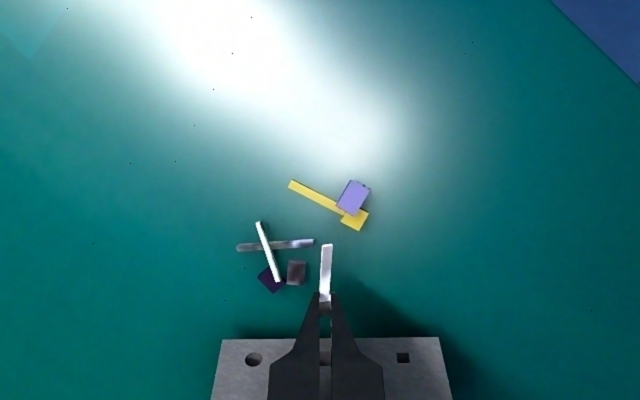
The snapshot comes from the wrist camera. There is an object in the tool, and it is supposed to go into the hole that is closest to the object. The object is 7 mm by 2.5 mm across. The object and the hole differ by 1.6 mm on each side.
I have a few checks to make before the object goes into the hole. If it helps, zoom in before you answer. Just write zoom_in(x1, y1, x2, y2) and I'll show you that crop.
zoom_in(210, 220, 390, 400)
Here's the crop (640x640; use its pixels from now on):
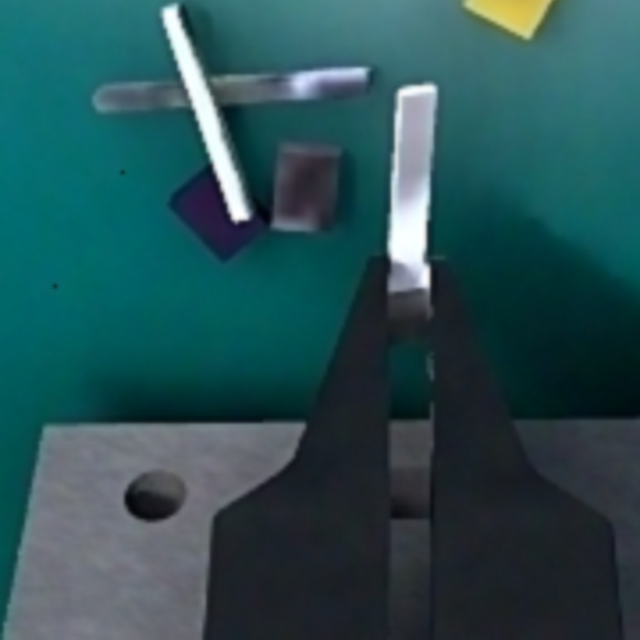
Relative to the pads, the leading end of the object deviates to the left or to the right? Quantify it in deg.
3° left
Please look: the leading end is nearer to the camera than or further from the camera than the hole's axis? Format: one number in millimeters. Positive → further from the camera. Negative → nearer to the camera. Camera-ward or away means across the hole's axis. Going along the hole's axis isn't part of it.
8
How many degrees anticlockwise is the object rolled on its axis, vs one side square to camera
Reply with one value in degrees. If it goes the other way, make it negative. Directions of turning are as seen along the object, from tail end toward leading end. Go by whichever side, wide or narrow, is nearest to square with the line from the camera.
19
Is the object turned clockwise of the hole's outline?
No.
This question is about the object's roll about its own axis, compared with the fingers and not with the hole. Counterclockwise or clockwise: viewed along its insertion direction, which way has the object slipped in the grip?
It has slipped counterclockwise in the grip.
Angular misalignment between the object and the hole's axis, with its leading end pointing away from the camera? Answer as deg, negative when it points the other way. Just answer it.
0
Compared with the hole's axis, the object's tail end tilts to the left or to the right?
Right
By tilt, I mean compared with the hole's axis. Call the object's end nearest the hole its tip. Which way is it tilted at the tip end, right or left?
left
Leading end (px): (403, 334)
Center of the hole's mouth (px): (420, 492)
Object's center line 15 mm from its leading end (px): (412, 212)
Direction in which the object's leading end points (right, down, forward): [-0.04, 0.82, 0.58]
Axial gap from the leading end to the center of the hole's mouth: 12 mm
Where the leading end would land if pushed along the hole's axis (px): (406, 423)
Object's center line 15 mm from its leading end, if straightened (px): (400, 211)
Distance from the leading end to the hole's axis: 8 mm
